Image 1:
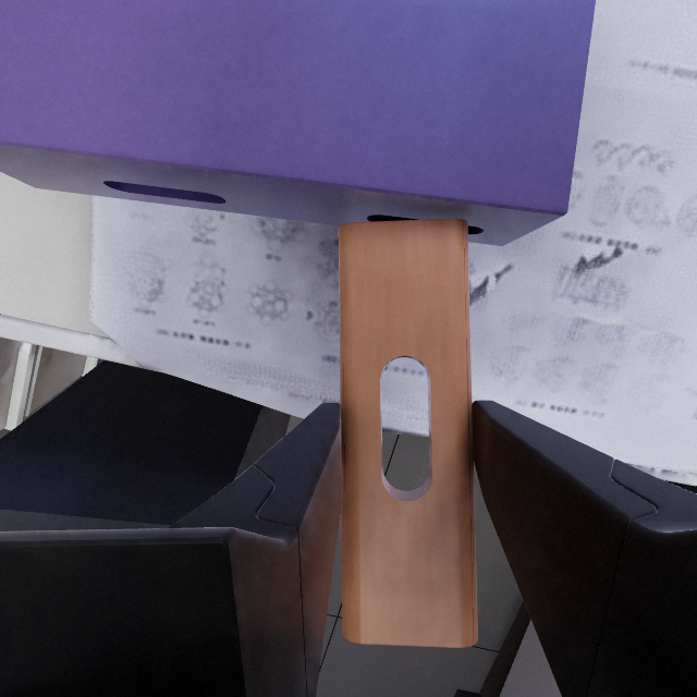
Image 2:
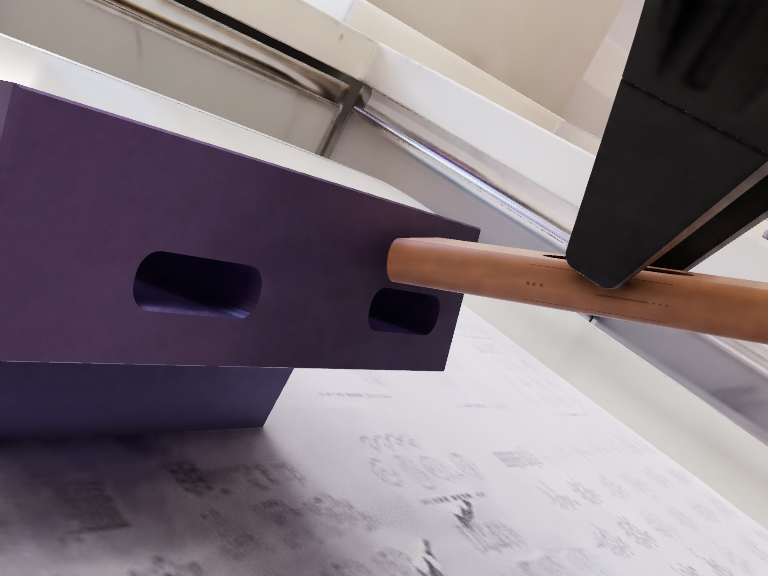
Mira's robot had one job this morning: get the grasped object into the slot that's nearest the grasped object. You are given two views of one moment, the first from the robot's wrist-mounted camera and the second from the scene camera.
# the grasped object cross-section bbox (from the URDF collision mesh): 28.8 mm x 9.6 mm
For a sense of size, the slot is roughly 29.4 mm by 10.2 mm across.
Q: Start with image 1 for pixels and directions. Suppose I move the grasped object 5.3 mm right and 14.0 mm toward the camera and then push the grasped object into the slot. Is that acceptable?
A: No. That move goes the wrong way. Tilt the grasped object's back end 8° left and 5° away from the camera, pivoting on its leading end. Roll it 7° clockwise, as seen from its back end. Move the grasped object 5.3 mm right and 14.0 mm away from the camera. Then guide it straight in.

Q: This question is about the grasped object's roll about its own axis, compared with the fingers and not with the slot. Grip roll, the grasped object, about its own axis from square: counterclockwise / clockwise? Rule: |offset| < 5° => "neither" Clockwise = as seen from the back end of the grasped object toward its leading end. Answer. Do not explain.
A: counterclockwise
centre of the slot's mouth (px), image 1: (424, 225)
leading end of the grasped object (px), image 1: (402, 227)
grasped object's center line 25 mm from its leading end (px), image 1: (404, 337)
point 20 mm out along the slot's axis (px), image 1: (415, 304)
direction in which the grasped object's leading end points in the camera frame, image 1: [-0.01, -1.00, 0.06]
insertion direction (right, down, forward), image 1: [0.12, -0.99, -0.04]
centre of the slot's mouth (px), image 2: (406, 312)
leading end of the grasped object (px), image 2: (417, 258)
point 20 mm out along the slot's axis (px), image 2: (477, 335)
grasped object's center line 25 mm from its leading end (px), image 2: (521, 274)
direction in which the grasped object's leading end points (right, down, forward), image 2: [-0.87, -0.15, 0.47]
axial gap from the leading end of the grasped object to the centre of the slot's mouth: 4.0 mm
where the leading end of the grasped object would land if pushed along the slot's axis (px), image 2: (403, 255)
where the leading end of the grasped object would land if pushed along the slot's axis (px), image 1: (404, 209)
